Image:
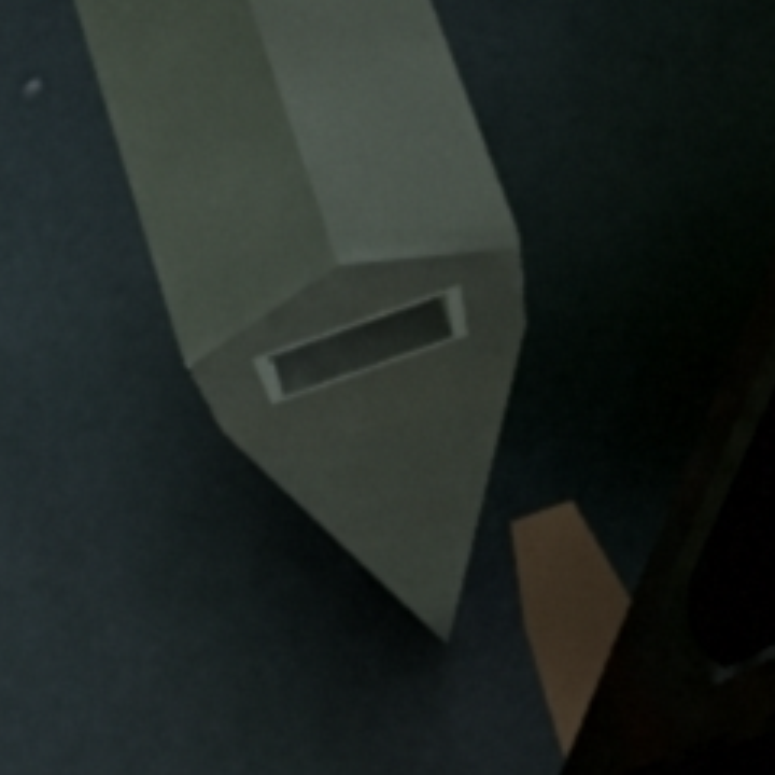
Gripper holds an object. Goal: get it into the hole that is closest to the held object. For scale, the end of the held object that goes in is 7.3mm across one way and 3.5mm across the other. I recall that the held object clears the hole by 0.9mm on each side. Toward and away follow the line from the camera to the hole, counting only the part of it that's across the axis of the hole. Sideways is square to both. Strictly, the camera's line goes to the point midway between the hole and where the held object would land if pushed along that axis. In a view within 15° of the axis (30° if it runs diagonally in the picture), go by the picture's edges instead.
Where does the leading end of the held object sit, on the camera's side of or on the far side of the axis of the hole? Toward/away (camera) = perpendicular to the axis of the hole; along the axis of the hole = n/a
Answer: far side
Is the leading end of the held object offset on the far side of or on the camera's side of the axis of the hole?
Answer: far side
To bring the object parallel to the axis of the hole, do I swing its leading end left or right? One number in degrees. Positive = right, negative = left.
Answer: -1
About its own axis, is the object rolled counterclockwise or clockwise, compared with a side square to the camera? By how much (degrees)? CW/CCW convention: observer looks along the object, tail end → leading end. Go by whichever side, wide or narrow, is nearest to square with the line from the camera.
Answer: 2° counterclockwise
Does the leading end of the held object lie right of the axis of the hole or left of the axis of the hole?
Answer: right
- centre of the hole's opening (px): (362, 346)
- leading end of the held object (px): (544, 517)
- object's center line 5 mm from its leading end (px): (575, 605)
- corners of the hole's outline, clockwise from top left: (267, 357), (446, 293), (453, 337), (283, 396)
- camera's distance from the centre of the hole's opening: 9.5 cm
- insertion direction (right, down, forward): [-0.24, -0.92, 0.31]
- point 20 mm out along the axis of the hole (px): (486, 714)
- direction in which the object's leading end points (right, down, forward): [-0.23, -0.93, 0.30]
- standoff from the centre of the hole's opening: 9.2 mm
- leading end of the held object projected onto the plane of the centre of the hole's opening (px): (489, 364)
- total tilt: 1°
